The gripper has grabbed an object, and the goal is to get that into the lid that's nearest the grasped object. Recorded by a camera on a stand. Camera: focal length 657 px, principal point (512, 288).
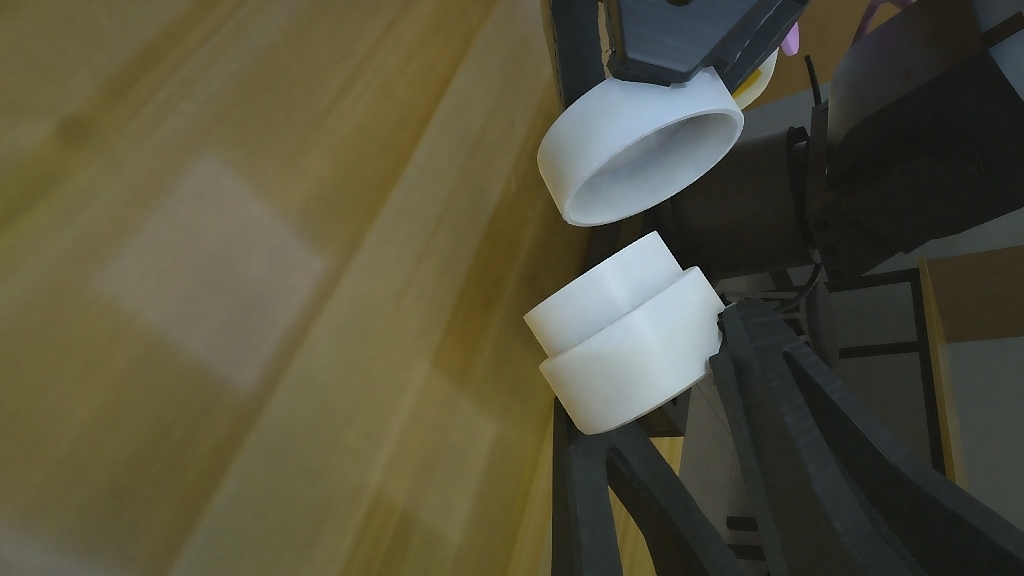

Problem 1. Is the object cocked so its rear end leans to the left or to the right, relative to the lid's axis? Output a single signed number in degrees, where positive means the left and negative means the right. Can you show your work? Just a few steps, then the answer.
Leading end at (588, 274)
20 mm back along its center line: (649, 366)
If it were straight, that would be at (638, 373)
The difference has a component of 11.3 px to the right
At about 5.63 px/mm, that's 11.3 / 5.63 = 2.0 mm
Its rear end leans asin(2.0 / 20) = 6° that way, so its leading end points to the left
Answer: -6

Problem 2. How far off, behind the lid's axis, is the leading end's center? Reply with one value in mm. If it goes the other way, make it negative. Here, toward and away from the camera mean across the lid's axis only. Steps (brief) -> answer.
Leading end at (588, 274), lid at (652, 173)
Gap along the axis ≈ 8.1 mm
Pushed straight in, it lands at (570, 237)
Its miss has a component of 17.4 px away from the viewer
Scale that way ≈ 1.84 px/mm
Offset = 17.4 / 1.84 = 9.5 mm
Answer: 9.5

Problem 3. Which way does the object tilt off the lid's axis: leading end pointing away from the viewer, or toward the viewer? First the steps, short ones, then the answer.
If it were straight, the object would be seen about 75° from end-on
It's seen about 88° from end-on
Its rear end leans 88 - 75 = 13° away from the viewer, so its leading end points toward the viewer
Answer: Toward
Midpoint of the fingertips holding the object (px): (650, 358)
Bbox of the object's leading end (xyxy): [523, 230, 655, 317]
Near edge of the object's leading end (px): (583, 274)
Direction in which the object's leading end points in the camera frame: [-0.54, -0.84, 0.09]
